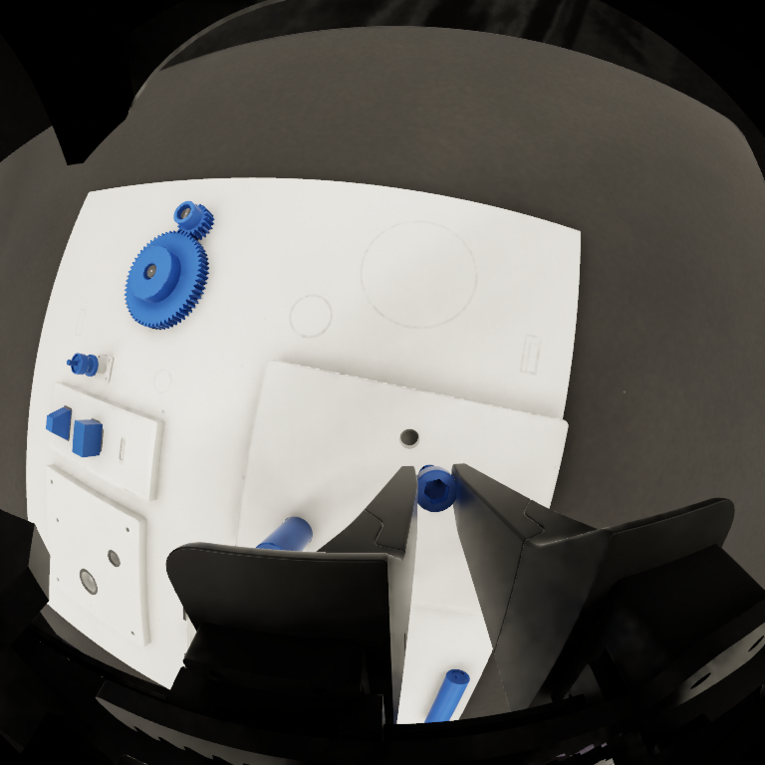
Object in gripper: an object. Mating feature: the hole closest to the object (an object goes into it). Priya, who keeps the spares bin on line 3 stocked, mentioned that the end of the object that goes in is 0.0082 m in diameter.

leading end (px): (429, 475)
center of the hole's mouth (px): (409, 438)
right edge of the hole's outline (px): (419, 438)
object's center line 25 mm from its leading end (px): (435, 488)
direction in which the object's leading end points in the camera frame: [0.06, 0.09, 0.99]
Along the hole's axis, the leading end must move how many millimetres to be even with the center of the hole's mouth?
Unclear from nearly end-on: probably 28 to 45 mm. A look from the side would help.
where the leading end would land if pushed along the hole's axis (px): (424, 461)
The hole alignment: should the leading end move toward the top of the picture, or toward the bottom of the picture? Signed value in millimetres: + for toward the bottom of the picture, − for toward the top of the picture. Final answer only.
-10.6
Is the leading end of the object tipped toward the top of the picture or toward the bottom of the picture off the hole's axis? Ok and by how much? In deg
down, 1°
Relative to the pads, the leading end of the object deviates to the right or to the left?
right
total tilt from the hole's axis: 2°
